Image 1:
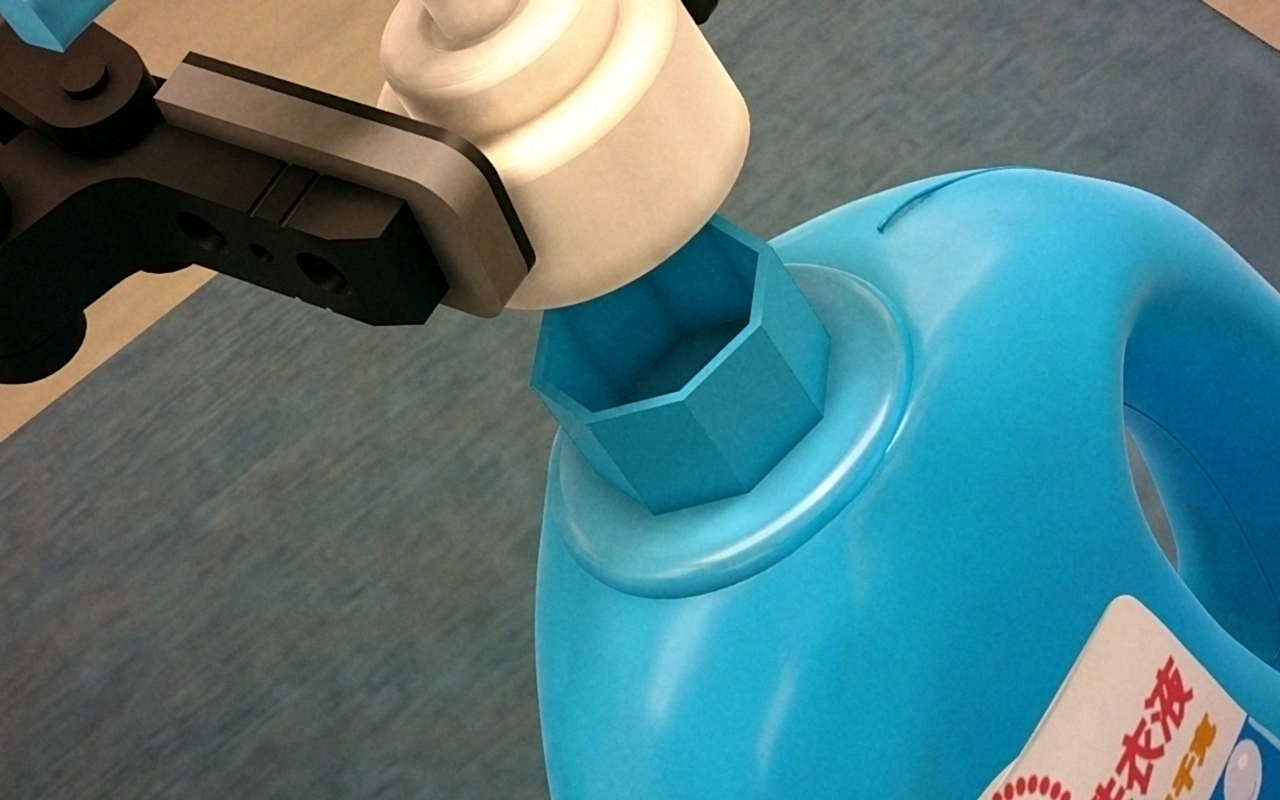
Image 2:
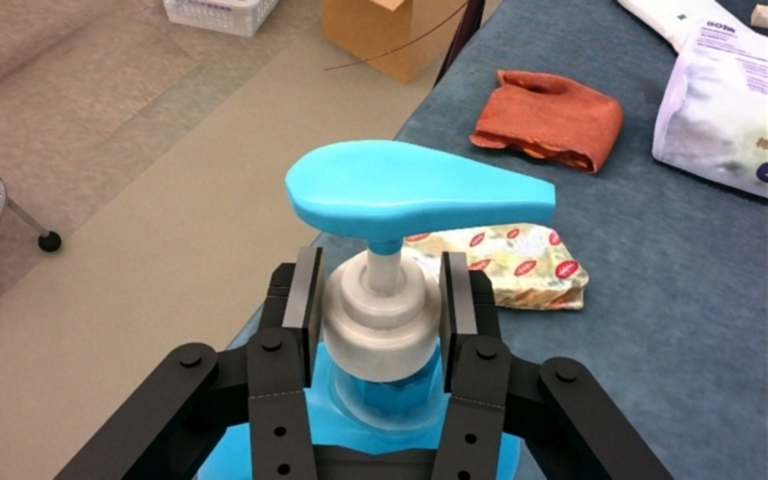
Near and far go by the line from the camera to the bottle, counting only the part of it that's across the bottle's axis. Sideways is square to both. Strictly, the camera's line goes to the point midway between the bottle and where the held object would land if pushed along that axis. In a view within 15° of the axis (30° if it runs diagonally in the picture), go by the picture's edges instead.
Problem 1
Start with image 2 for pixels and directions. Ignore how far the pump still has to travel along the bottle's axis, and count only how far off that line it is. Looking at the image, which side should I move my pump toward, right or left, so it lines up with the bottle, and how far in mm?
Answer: Right, 5.4 mm

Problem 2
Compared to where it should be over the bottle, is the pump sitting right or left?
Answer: left

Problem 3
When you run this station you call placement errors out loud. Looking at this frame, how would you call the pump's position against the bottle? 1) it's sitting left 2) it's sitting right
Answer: 1

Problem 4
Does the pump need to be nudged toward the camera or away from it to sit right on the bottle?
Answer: Away from it
